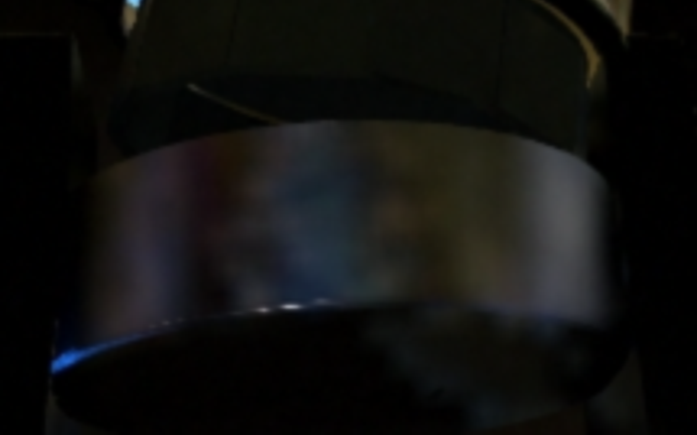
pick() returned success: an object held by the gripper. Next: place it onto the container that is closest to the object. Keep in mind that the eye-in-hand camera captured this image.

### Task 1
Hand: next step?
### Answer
Tilt the object's back end 10.0 deg left, pivoting on its leading end. Shift the object 2 mm toward the camera. Then guide it straight on.

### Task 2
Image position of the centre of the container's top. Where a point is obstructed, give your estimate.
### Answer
(345, 168)

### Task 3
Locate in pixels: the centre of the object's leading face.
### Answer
(337, 226)

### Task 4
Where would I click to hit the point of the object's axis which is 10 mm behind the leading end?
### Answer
(341, 355)

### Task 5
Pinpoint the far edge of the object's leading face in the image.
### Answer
(325, 305)

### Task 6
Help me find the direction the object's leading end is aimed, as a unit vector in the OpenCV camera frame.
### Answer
[-0.06, -0.87, 0.50]

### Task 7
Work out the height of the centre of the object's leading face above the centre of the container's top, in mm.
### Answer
4

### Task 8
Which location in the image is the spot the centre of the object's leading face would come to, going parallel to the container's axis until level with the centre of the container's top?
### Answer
(344, 177)

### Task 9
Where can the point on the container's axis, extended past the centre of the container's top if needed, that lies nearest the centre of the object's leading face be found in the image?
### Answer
(338, 218)
